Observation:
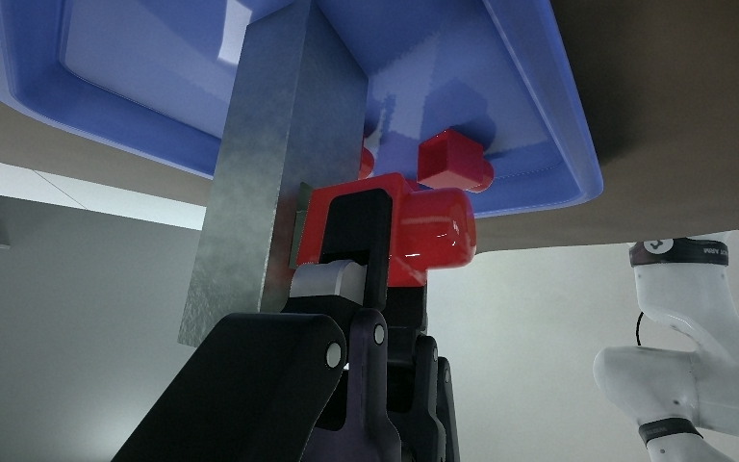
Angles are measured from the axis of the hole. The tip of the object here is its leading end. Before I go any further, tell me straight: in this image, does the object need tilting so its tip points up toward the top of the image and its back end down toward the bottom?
Yes
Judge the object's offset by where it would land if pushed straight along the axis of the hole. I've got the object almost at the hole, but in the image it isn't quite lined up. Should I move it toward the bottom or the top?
top
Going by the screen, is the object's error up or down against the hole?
The error is down on the screen.
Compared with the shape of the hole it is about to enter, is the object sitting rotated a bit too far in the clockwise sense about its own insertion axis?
Yes
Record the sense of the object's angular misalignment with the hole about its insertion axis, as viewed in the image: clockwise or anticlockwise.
clockwise
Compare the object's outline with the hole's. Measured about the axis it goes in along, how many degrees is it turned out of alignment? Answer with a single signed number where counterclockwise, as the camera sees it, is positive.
-10 degrees
